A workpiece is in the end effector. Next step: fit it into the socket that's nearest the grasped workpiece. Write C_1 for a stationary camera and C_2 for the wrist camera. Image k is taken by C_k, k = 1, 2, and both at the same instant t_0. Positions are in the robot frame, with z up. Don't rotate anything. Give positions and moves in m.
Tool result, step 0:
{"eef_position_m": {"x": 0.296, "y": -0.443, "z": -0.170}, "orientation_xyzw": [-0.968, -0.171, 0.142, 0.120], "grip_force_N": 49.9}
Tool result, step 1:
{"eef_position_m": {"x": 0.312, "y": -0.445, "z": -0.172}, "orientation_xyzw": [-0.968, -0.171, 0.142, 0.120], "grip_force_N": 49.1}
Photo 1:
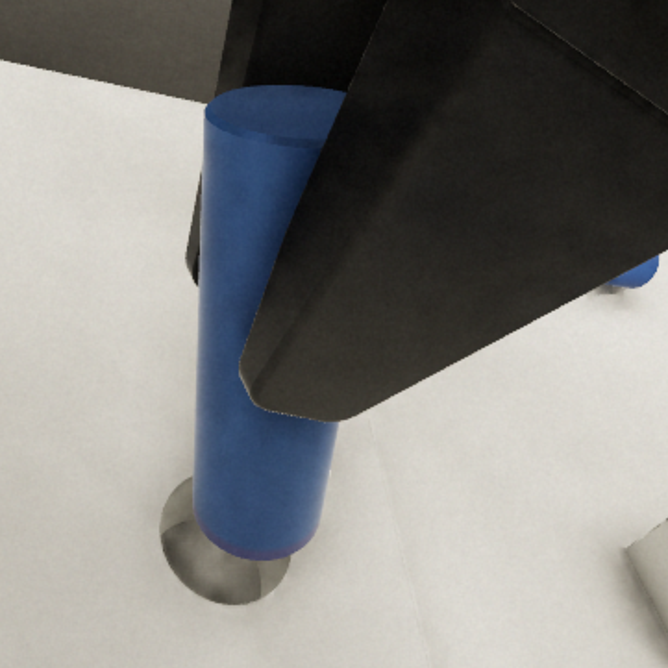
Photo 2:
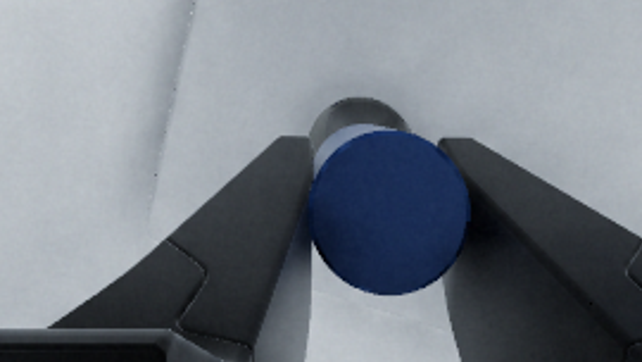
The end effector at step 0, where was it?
{"x": 0.296, "y": -0.443, "z": -0.170}
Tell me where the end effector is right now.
{"x": 0.312, "y": -0.445, "z": -0.172}
